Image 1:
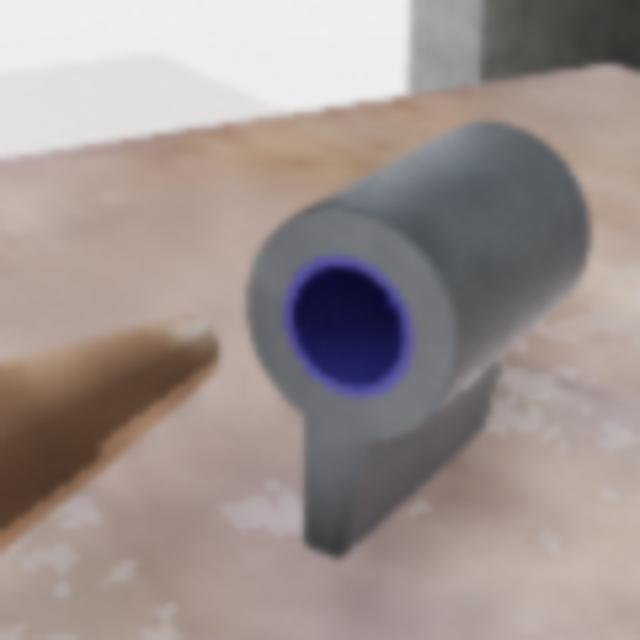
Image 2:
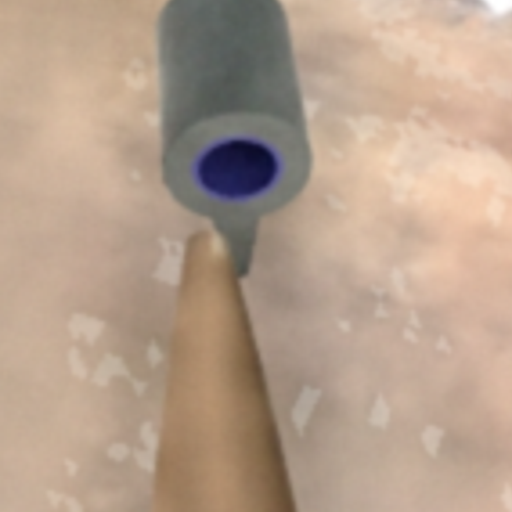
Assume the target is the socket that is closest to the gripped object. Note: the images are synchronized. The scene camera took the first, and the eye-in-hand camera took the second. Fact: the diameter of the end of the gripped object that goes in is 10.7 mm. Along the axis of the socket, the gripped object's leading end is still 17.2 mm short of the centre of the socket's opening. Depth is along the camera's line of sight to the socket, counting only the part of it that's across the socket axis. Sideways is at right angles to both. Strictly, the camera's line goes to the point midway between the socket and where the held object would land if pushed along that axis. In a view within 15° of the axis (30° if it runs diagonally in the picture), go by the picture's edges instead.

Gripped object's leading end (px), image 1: (198, 344)
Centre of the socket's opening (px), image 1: (347, 327)
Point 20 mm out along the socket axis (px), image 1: (234, 403)
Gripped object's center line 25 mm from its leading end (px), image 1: (13, 440)
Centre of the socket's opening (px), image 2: (237, 169)
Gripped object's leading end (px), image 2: (206, 239)
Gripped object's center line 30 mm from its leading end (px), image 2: (216, 405)
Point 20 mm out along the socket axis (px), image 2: (248, 264)
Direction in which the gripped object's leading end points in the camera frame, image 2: [-0.03, -0.72, 0.69]
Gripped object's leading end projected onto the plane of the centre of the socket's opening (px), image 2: (199, 158)
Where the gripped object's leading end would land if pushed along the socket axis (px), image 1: (297, 285)

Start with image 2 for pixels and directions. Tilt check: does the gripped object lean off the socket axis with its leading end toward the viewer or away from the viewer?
Away

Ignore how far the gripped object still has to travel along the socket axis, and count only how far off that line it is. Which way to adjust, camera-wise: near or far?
Far.

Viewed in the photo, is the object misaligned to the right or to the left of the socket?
Left

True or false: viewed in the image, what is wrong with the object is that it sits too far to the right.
False

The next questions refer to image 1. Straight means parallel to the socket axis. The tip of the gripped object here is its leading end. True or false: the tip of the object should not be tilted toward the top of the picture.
False

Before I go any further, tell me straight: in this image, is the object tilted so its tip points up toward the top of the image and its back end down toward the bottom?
No
